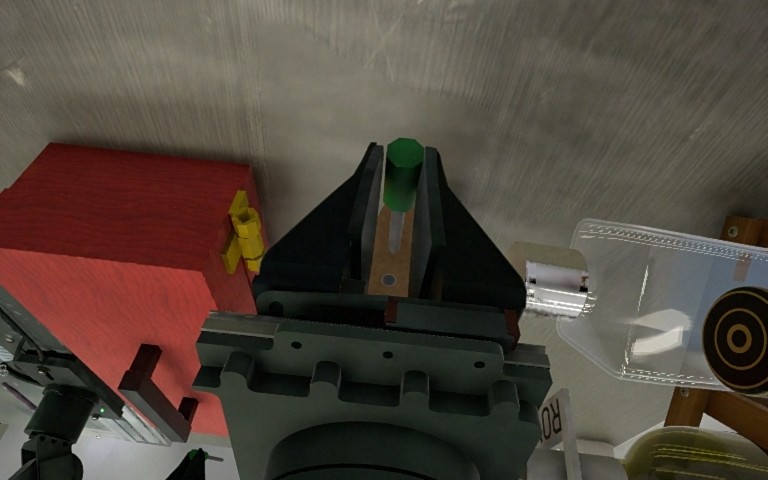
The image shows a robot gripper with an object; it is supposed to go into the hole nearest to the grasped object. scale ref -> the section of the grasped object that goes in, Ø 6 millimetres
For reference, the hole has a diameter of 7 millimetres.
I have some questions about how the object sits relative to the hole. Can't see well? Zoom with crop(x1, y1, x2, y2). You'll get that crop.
crop(330, 190, 450, 310)
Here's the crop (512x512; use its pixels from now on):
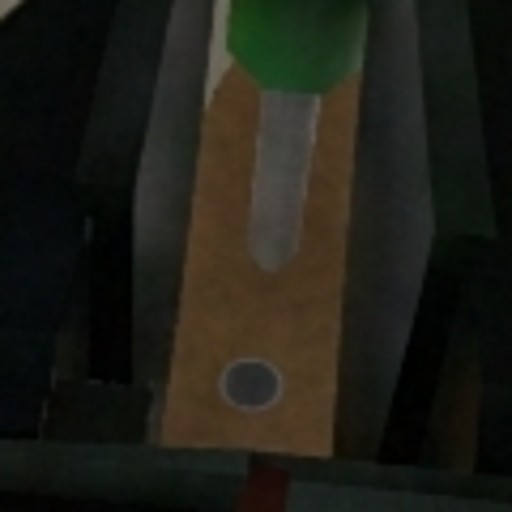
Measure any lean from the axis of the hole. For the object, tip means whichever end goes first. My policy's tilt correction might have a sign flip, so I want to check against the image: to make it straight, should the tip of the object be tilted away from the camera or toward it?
The tip should be tilted toward the camera.
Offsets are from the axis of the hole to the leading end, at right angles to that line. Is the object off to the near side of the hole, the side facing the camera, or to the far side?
far
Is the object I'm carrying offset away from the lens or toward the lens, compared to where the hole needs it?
It's offset away from the lens.
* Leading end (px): (270, 260)
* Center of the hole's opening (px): (251, 384)
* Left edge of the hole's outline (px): (223, 380)
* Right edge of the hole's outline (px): (279, 387)
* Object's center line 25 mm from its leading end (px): (283, 154)
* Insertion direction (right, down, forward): [-0.06, 0.63, 0.77]
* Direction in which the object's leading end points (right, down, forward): [-0.04, 0.48, 0.87]
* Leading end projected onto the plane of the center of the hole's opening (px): (260, 341)
